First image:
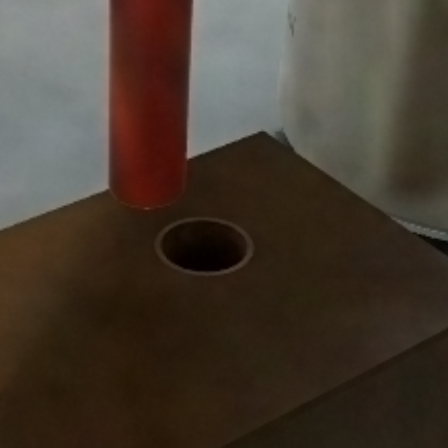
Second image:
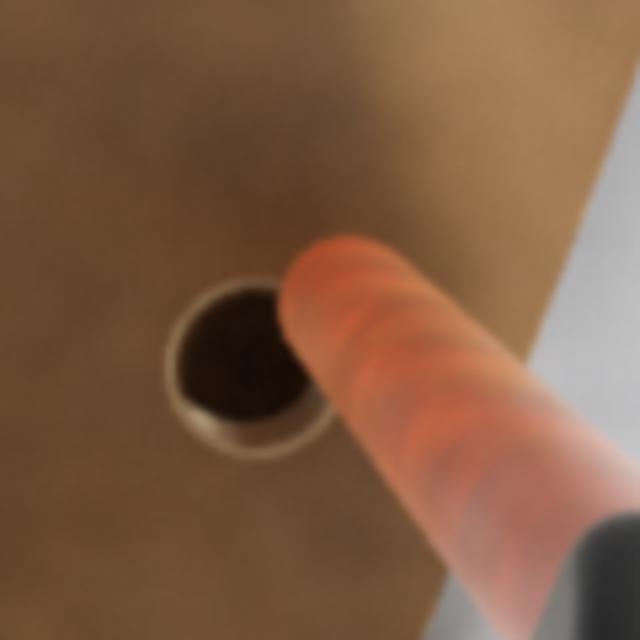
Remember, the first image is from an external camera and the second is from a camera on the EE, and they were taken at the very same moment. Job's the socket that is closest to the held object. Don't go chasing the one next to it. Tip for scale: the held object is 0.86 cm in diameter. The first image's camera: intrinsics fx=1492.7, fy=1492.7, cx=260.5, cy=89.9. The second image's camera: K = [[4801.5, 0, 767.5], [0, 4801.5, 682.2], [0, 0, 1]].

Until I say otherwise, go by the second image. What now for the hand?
Move the held object 5.0 mm left and 4.8 mm down in the image. Then guide it straight in.
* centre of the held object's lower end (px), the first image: (146, 187)
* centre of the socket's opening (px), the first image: (204, 245)
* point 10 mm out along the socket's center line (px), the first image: (208, 172)
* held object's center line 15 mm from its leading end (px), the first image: (149, 71)
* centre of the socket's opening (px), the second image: (256, 368)
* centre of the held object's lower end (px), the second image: (349, 306)
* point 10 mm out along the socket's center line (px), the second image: (269, 389)
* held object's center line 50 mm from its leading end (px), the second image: (430, 395)
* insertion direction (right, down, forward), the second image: [-0.18, -0.19, 0.97]
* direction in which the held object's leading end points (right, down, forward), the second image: [-0.17, -0.17, 0.97]
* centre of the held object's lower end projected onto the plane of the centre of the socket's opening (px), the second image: (335, 289)
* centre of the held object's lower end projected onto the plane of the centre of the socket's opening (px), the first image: (144, 251)

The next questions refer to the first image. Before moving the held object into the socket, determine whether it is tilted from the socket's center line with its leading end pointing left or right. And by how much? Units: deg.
0 deg
